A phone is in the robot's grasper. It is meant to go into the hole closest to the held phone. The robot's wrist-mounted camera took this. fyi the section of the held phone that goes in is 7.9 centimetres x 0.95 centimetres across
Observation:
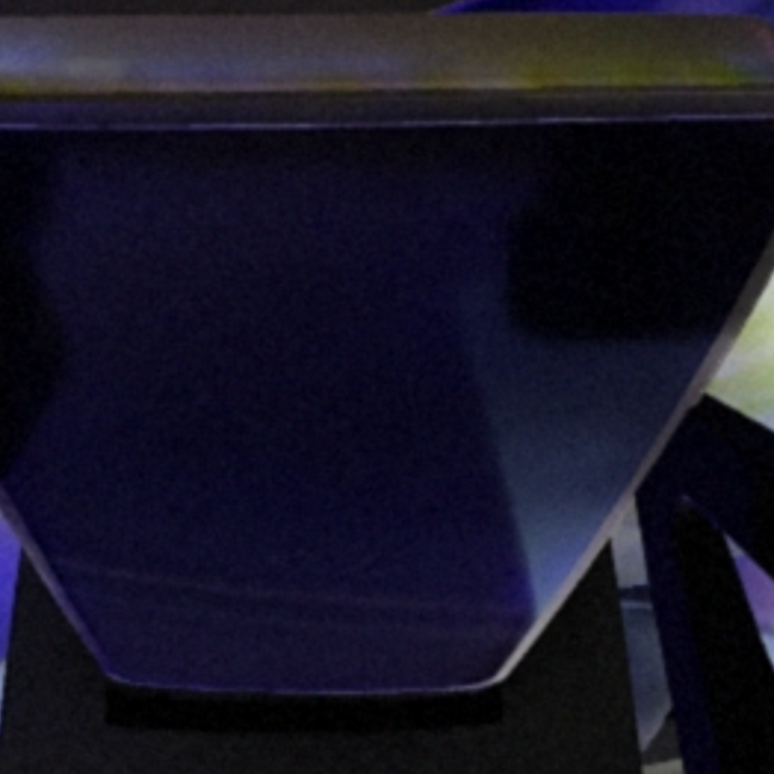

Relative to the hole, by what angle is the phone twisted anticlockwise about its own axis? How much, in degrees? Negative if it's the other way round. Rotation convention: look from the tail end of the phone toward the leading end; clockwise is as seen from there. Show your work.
Across its leading end, its midline runs from (132, 664) to (477, 668)
Matched to the hole, that would run from (132, 667) to (476, 665)
So it's rolled about 1° clockwise
Answer: -1
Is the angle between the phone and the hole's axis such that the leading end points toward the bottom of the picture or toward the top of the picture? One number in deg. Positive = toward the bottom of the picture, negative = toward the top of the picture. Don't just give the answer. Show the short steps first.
Leading end at (304, 672)
50 mm back along its center line: (309, 597)
If it were straight, that would be at (310, 611)
The difference has a component of 14.8 px toward the top of the picture
At about 5.84 px/mm, that's 14.8 / 5.84 = 2.5 mm
Its tail end leans asin(2.5 / 50) = 3° that way, so its leading end points toward the bottom of the picture
Answer: 3
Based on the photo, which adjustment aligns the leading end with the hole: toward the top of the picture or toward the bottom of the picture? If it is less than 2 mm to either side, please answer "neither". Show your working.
Leading end at (304, 672), hole at (304, 707)
Gap along the axis ≈ 1.8 mm
Pushed straight in, it lands at (304, 674)
Its miss has a component of 33.7 px toward the top of the picture
Scale that way ≈ 4.57 px/mm
Offset = 33.7 / 4.57 = 7.4 mm
Answer: down
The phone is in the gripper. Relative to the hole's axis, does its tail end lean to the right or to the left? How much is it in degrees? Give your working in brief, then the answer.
Leading end at (304, 672)
50 mm back along its center line: (309, 597)
If it were straight, that would be at (310, 611)
The difference has a component of 1.0 px to the left
At about 6.37 px/mm, that's 1.0 / 6.37 = 0.2 mm
Its tail end leans asin(0.2 / 50) = 0° that way
Answer: 0°
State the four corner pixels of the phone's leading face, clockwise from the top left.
(134, 644), (475, 648), (478, 689), (130, 685)
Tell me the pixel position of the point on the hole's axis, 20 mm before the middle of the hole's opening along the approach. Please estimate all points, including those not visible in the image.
(306, 691)
